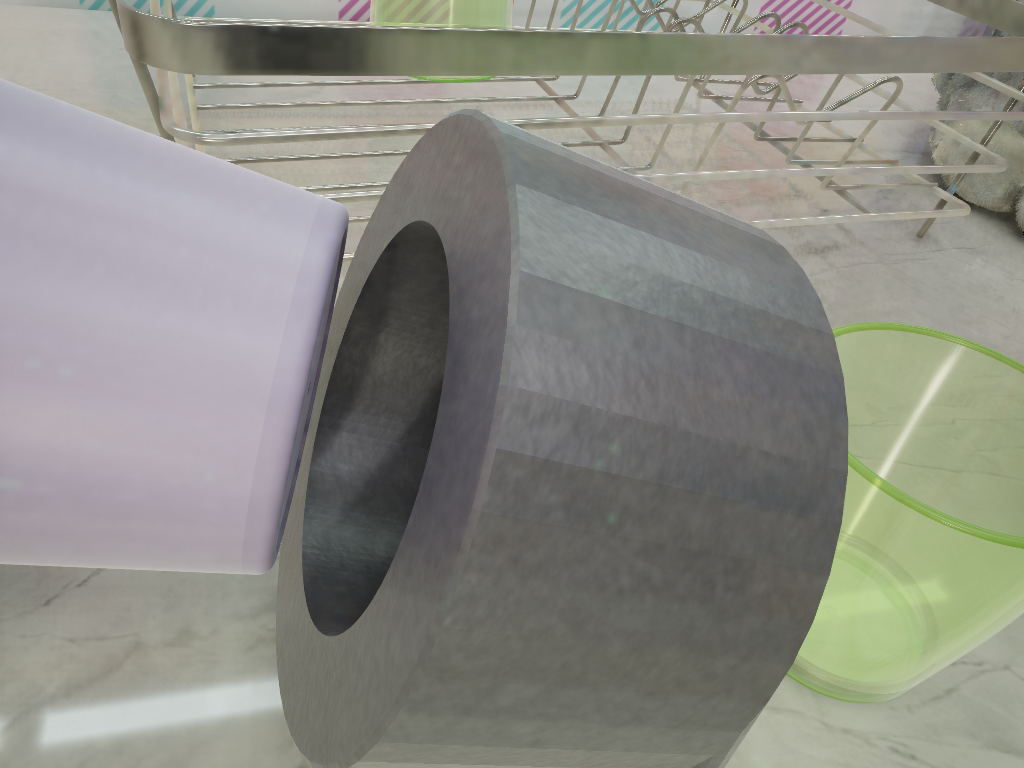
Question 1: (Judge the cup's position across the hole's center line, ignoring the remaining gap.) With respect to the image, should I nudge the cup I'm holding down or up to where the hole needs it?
down
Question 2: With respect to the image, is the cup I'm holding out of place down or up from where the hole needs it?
up
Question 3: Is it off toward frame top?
Yes
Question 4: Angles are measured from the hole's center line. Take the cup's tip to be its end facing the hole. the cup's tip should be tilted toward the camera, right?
no
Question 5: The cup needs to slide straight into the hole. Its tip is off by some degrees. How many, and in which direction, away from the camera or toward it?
12.6 degrees, toward the camera.
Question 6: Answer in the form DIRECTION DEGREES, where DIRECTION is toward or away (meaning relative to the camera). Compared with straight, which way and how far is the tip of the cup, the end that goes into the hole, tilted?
toward 12.6
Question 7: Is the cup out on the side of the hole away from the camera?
Yes
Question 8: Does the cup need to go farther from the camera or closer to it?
Closer to the camera, by 3 mm.
